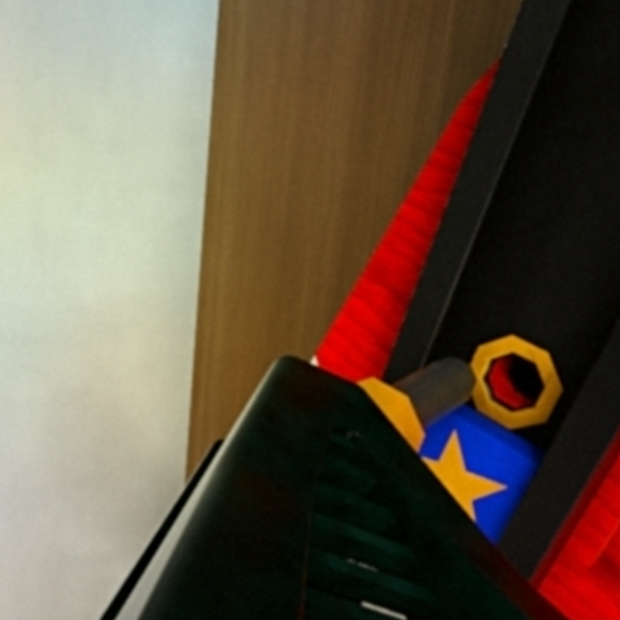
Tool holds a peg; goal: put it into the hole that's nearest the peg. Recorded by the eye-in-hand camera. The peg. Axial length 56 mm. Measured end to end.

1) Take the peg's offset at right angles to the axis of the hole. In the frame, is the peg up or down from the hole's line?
It's up from the line in the frame.

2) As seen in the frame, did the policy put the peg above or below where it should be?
Above

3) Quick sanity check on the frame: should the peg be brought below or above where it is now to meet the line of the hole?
Below

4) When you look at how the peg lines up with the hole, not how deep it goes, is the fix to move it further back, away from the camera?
No

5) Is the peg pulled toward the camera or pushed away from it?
pushed

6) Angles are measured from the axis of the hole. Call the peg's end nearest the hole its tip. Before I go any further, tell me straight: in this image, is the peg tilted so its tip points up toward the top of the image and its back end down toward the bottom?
Yes
